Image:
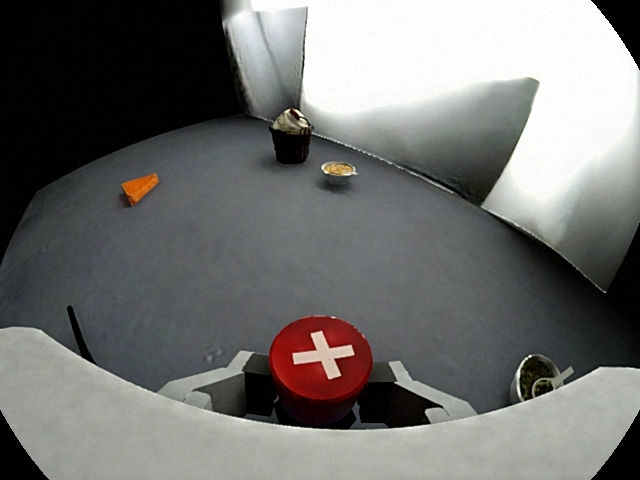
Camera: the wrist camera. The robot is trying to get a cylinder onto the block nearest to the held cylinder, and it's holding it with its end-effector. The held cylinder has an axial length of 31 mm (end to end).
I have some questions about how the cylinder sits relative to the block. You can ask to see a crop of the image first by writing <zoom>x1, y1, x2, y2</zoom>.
<zoom>210, 280, 410, 480</zoom>
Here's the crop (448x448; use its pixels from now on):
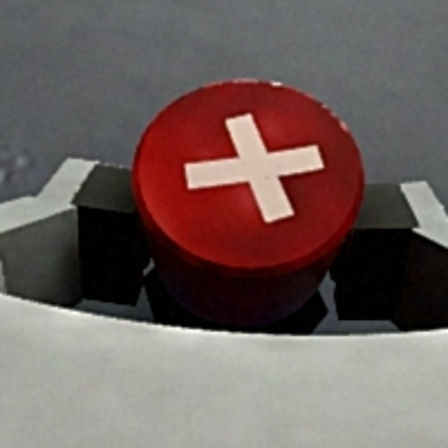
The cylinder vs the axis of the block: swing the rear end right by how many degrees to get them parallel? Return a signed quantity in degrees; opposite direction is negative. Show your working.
Bottom at (241, 246)
30 mm back along its center line: (249, 168)
If it were straight, that would be at (247, 187)
The difference has a component of 1.9 px right
At about 7.69 px/mm, that's 1.9 / 7.69 = 0.2 mm
Its rear end leans asin(0.2 / 30) = 0° that way
=> 0
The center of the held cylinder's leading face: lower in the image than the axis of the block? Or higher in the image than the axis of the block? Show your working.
Bottom at (241, 246), block at (234, 297)
Gap along the axis ≈ 2.4 mm
Pushed straight on, it lands at (241, 250)
Its miss has a component of 47.4 px up in the image
Scale that way ≈ 5.21 px/mm
Offset = 47.4 / 5.21 = 9.1 mm
=> higher
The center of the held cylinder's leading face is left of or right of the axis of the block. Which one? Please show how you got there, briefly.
Bottom at (241, 246), block at (234, 297)
Gap along the axis ≈ 2.4 mm
Pushed straight on, it lands at (241, 250)
Its miss has a component of 6.1 px right
Scale that way ≈ 5.73 px/mm
Offset = 6.1 / 5.73 = 1.1 mm
=> right
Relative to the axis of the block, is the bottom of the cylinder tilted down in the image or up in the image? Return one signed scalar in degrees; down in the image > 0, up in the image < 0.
5
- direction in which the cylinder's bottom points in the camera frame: [-0.04, 0.82, 0.57]
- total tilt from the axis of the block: 5°
